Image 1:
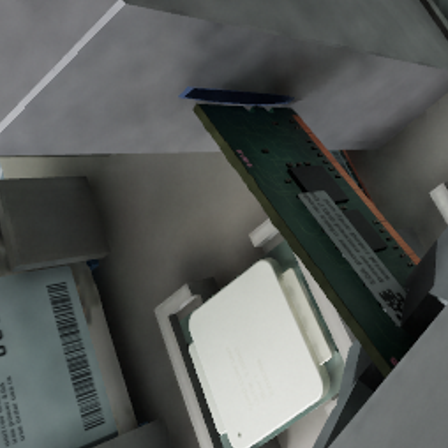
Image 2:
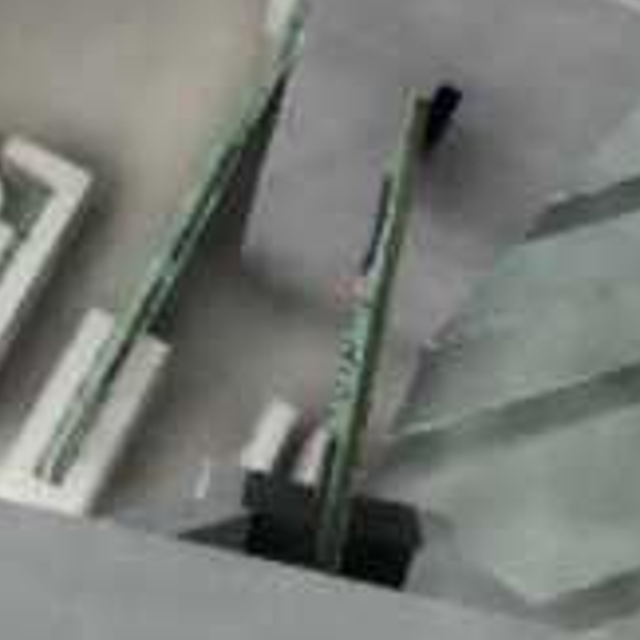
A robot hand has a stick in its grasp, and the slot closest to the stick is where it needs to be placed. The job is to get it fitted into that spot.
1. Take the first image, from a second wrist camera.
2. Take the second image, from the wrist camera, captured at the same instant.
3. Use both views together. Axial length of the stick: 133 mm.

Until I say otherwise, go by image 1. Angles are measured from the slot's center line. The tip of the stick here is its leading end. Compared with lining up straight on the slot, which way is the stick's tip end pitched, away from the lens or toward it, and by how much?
Away from the lens, 8°

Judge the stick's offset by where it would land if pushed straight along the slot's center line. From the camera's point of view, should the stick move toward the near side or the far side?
Toward the near side.

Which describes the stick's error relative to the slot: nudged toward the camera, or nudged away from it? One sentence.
It's nudged away from the camera.

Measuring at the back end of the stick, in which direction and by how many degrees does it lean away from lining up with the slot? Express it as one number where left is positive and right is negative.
-10°

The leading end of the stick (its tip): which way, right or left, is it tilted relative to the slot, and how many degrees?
Left, 10°
